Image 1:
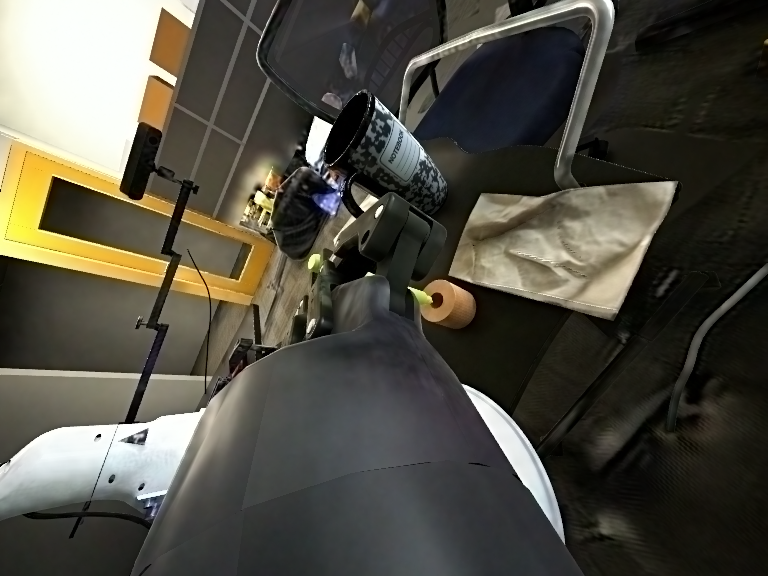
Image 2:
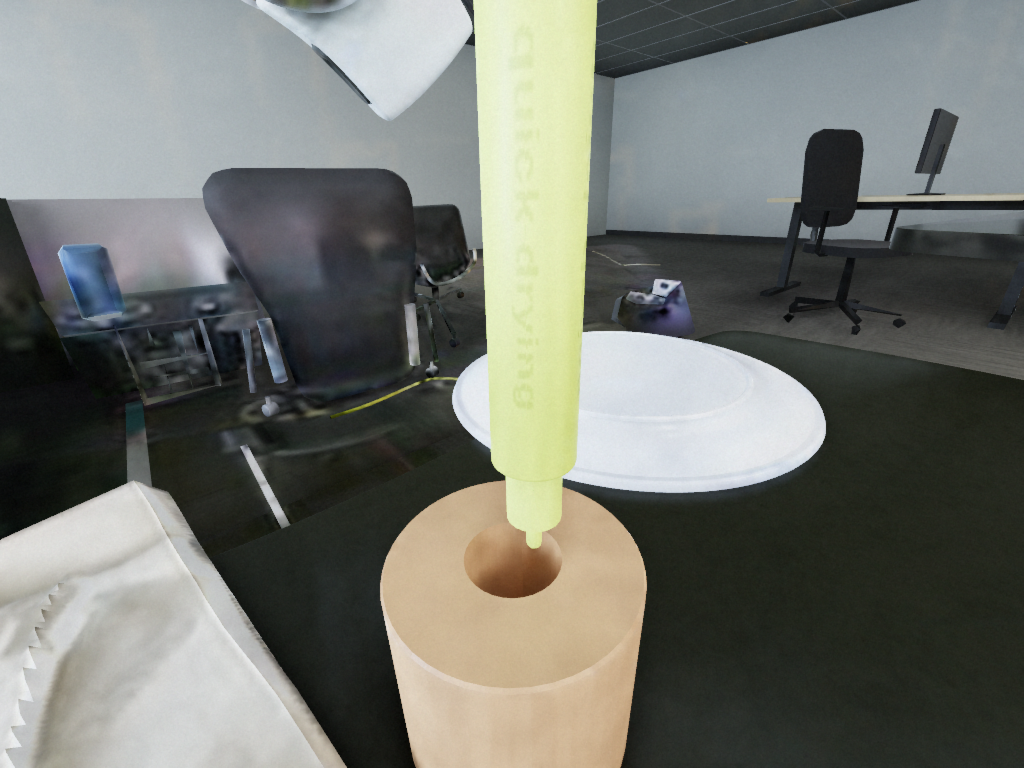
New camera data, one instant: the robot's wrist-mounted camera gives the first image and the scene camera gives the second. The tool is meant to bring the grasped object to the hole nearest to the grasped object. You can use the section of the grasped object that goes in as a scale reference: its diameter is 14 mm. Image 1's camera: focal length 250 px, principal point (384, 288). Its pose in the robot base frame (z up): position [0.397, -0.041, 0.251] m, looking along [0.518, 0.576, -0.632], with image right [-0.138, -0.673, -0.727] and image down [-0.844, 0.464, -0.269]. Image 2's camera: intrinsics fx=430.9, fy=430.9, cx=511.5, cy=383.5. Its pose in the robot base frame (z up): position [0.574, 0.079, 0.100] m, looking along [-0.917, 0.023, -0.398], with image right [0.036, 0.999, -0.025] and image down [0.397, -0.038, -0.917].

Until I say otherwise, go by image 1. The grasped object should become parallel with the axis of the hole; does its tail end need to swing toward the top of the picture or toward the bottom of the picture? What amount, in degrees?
Up, 1.7 degrees
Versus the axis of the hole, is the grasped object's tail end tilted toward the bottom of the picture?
Yes
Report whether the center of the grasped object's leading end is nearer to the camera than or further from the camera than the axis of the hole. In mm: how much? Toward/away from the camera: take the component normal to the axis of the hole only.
Further, 3 mm
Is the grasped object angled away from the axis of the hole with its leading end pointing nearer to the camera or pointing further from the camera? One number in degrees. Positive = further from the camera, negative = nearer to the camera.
1.2
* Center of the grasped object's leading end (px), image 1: (432, 302)
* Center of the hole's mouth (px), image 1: (436, 300)
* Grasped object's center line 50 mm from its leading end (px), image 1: (400, 291)
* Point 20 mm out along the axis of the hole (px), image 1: (424, 295)
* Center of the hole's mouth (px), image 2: (512, 556)
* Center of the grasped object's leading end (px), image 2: (534, 546)
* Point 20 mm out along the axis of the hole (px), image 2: (509, 462)
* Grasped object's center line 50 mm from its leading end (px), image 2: (533, 257)
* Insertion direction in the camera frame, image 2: [0.03, 0.92, 0.40]
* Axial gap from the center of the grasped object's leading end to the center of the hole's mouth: 2 mm
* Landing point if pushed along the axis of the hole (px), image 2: (534, 553)
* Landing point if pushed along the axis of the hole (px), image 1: (433, 302)
